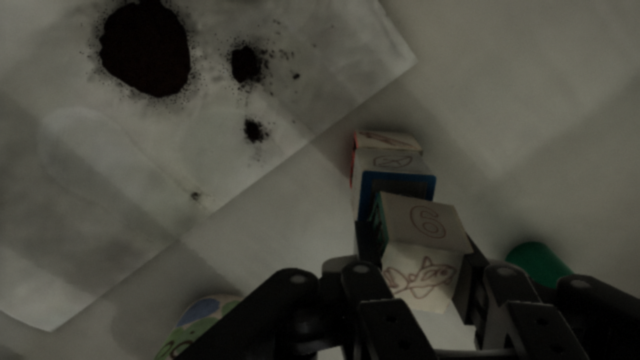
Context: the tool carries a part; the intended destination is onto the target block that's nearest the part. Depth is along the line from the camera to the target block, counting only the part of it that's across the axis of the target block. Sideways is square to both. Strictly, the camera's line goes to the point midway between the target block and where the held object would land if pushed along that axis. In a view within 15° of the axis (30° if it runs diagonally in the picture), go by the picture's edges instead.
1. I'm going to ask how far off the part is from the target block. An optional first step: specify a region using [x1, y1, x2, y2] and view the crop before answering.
[310, 120, 470, 280]
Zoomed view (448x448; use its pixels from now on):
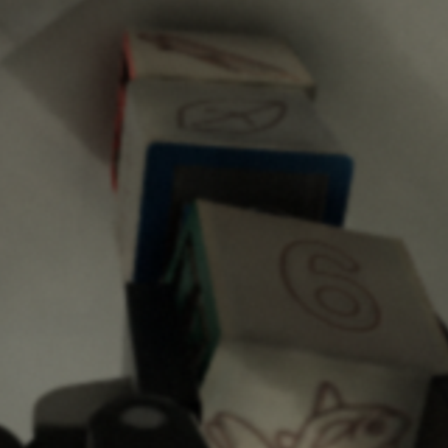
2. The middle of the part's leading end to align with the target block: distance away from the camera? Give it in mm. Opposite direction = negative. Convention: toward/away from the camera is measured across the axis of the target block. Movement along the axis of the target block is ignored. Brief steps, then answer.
Leading end at (264,299), target block at (238,242)
Gap along the axis ≈ 3.9 mm
Pushed straight on, it lands at (259,286)
Its miss has a component of 48.3 px further from the camera
Scale that way ≈ 6.03 px/mm
Offset = 48.3 / 6.03 = 8.0 mm
Answer: -8.0
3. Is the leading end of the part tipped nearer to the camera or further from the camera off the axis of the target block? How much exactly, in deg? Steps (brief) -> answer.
Leading end at (264,299)
20 mm back along its center line: (288,393)
If it were straight, that would be at (292,374)
The difference has a component of 18.5 px further from the camera
At about 6.52 px/mm, that's 18.5 / 6.52 = 2.8 mm
Its rear end leans asin(2.8 / 20) = 8° that way, so its leading end points nearer to the camera
Answer: nearer, 8 deg
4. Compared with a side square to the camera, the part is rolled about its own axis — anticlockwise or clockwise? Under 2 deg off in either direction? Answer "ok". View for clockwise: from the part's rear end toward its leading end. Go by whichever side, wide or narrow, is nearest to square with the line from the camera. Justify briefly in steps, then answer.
Across its leading end, its midline runs from (164,280) to (362,317)
Square to the camera, that would run from (163,322) to (368,275)
So it's rolled about 30° clockwise
Answer: clockwise
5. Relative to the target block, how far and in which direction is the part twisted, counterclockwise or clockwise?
It's twisted 8° clockwise.
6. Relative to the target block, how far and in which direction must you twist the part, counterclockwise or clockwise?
Twist it 8° counterclockwise.
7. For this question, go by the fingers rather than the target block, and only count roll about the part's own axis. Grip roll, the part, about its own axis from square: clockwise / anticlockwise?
clockwise
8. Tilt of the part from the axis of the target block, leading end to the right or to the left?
right
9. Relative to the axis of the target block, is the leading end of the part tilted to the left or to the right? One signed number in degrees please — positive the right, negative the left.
+4
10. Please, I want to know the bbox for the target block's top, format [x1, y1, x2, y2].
[125, 141, 358, 336]
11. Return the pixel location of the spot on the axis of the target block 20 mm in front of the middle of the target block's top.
(263,310)
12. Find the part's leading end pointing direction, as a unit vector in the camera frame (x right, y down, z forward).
[0.01, -0.52, 0.85]
